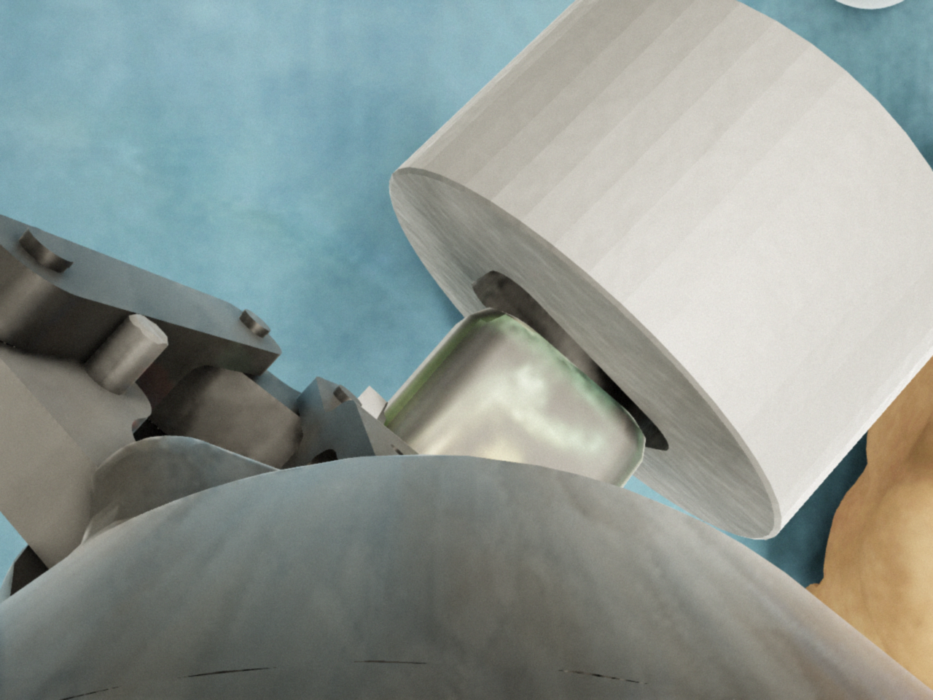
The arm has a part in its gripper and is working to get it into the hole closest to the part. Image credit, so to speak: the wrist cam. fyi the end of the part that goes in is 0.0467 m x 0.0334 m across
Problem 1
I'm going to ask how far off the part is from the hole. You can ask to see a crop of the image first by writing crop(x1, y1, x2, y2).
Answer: crop(360, 210, 810, 660)
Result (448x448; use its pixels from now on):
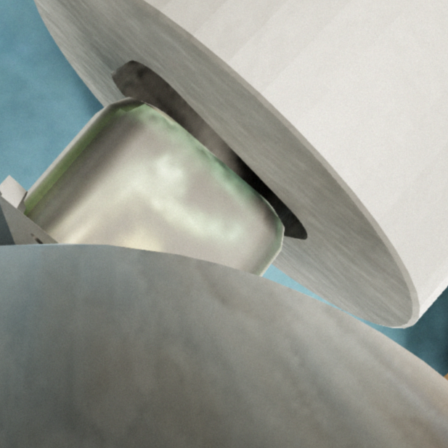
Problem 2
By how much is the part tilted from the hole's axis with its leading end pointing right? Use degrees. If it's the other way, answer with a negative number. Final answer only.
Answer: -5
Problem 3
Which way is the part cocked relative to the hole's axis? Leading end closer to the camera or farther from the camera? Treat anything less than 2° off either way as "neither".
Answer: neither
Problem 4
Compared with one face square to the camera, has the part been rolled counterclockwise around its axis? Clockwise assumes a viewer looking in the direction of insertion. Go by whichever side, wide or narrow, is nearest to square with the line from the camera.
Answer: No
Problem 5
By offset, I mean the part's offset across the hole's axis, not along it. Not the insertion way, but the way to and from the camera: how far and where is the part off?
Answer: 3.8 mm too close to the camera
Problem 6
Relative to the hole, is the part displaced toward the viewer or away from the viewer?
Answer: Toward the viewer
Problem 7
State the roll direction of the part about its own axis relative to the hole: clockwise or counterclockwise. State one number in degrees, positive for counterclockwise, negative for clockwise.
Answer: 2
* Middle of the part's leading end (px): (197, 162)
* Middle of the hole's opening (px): (204, 152)
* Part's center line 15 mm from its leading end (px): (153, 216)
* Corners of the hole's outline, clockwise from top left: (105, 76), (140, 54), (323, 243), (254, 229)
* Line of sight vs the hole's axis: 77°
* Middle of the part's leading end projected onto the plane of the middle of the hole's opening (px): (208, 151)
